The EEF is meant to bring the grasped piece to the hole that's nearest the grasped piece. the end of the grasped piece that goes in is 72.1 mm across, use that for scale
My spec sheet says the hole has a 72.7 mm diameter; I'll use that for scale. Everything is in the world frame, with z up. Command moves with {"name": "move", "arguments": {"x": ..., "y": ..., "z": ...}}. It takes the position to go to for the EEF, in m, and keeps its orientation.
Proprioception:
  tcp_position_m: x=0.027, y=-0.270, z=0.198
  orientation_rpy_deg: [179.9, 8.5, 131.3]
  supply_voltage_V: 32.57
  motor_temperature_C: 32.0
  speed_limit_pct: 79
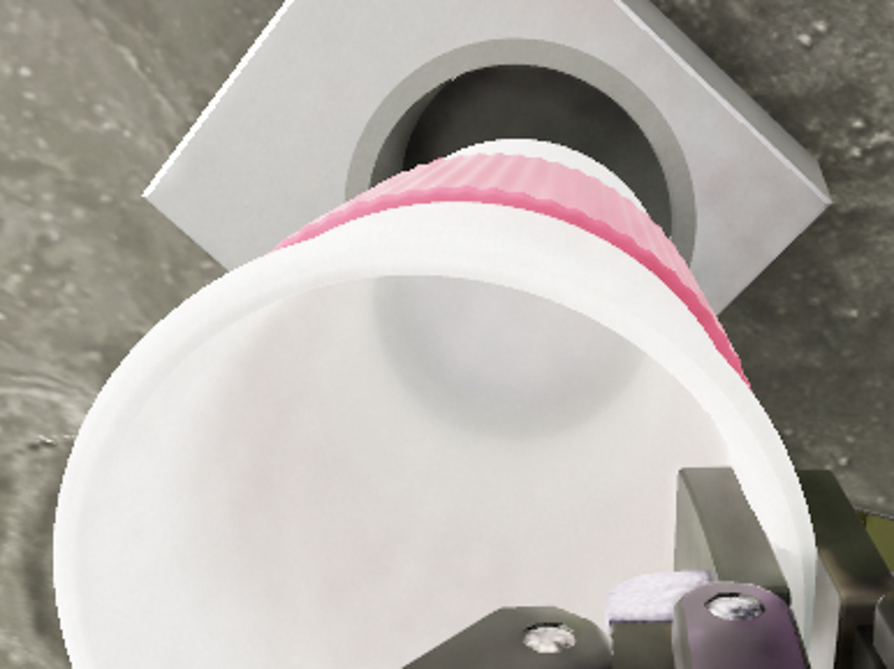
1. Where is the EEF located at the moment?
x=0.027, y=-0.270, z=0.198
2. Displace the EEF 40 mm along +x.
{"name": "move", "arguments": {"x": 0.067, "y": -0.270, "z": 0.198}}
